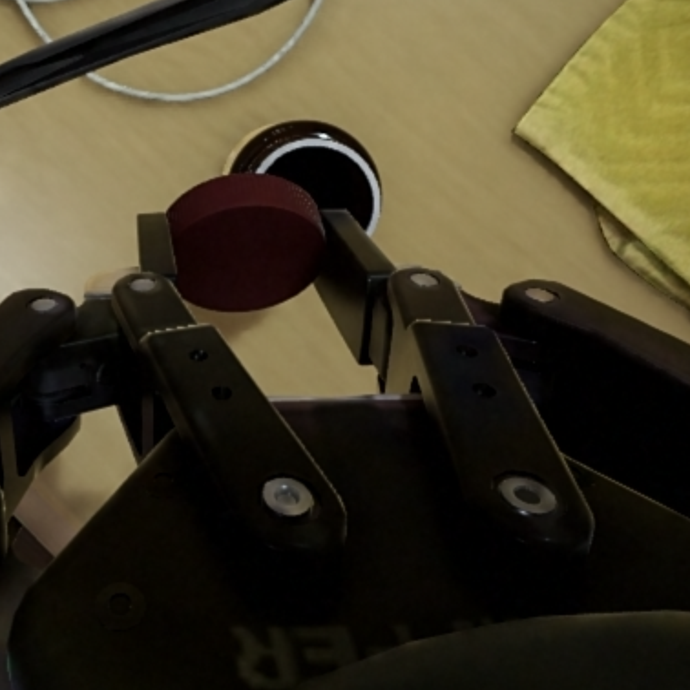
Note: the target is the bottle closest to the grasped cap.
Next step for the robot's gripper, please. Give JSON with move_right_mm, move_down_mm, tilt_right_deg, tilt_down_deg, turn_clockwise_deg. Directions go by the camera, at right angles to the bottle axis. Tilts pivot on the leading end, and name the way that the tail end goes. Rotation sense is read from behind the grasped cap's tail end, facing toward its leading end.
{"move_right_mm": 20.7, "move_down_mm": -6.3, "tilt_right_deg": -7, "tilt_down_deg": -38, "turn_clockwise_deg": 0}
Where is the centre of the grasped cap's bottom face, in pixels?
(238, 232)
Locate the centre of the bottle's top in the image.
(313, 203)
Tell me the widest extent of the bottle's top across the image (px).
133
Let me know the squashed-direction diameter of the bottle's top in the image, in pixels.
128
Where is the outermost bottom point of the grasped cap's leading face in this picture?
(228, 283)
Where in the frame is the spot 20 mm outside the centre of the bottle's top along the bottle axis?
(326, 212)
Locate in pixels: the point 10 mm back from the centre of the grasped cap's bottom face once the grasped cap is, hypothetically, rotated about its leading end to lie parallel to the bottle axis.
(239, 238)
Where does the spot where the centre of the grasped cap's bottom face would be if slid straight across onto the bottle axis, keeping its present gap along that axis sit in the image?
(321, 208)
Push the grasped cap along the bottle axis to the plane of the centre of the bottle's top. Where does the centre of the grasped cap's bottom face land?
(236, 225)
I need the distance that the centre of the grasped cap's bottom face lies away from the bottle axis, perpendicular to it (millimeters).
22
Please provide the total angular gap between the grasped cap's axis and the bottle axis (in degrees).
38.9
